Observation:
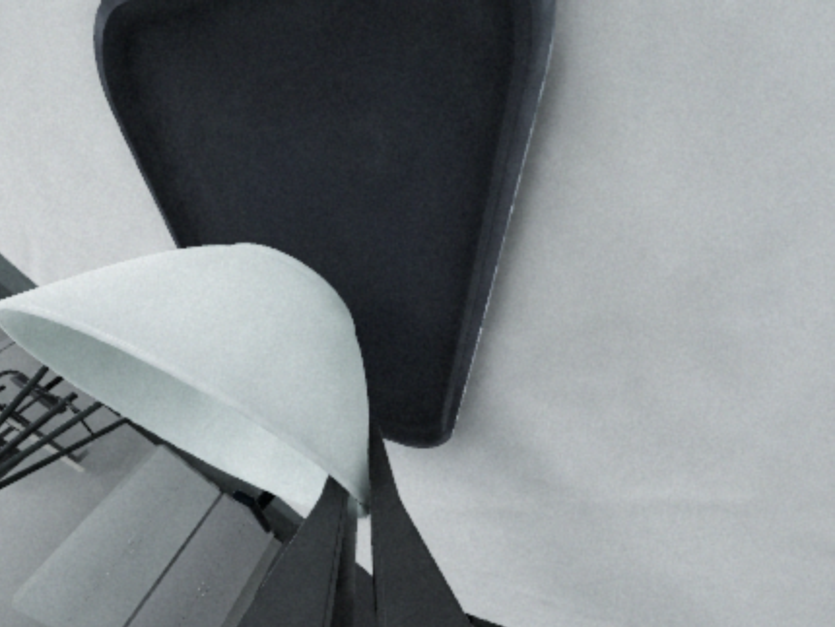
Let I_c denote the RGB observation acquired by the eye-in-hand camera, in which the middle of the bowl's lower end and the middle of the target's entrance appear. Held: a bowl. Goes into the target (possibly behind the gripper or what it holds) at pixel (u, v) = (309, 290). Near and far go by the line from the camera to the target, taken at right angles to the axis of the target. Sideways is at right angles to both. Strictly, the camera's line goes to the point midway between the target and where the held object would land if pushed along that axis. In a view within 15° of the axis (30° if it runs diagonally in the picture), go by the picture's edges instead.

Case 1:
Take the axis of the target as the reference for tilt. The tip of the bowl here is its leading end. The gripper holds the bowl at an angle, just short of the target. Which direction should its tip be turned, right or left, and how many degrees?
Right, 8 degrees

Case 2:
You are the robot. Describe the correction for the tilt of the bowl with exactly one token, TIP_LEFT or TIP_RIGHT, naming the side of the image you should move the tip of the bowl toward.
TIP_RIGHT

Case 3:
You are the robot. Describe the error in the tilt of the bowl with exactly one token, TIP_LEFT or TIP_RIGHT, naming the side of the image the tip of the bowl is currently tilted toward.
TIP_LEFT

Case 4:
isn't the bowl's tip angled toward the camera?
yes

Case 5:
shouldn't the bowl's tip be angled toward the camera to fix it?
no

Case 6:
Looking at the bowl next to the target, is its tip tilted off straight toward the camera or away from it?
Its tip is tilted off toward the camera.

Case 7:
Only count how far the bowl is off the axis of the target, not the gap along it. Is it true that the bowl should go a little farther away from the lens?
Yes
